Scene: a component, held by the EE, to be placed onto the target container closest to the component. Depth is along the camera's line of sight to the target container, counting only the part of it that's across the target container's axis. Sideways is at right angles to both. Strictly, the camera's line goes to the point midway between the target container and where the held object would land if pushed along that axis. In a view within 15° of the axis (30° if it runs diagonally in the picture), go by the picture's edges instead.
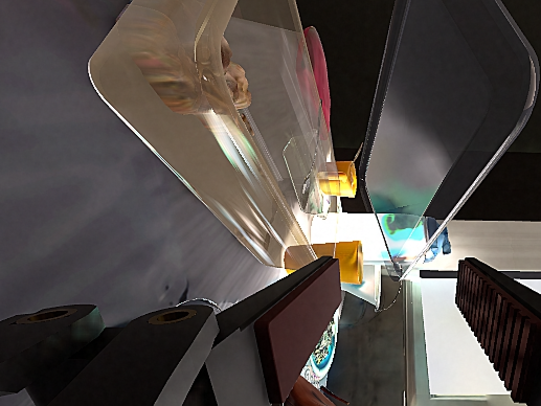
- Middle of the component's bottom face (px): (401, 156)
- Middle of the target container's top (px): (310, 158)
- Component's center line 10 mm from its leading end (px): (410, 156)
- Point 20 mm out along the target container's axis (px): (330, 158)
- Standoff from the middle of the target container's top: 94.2 mm
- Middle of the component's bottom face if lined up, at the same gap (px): (401, 160)
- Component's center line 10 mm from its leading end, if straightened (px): (411, 156)
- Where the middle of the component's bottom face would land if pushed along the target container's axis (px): (304, 154)
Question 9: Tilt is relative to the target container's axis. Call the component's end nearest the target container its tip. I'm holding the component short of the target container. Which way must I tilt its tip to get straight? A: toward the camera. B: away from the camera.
B
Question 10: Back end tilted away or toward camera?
away
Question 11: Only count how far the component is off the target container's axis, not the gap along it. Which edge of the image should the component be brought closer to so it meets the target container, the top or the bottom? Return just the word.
bottom
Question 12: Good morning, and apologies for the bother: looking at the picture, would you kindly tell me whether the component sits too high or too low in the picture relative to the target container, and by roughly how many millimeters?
Too high, by 3.3 mm
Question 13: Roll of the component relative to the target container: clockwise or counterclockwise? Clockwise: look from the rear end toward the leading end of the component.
Counterclockwise
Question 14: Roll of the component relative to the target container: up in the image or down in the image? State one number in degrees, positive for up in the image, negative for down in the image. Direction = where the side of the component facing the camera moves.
-3
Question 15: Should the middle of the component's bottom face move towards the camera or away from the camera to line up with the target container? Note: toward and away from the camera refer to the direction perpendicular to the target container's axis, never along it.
Away
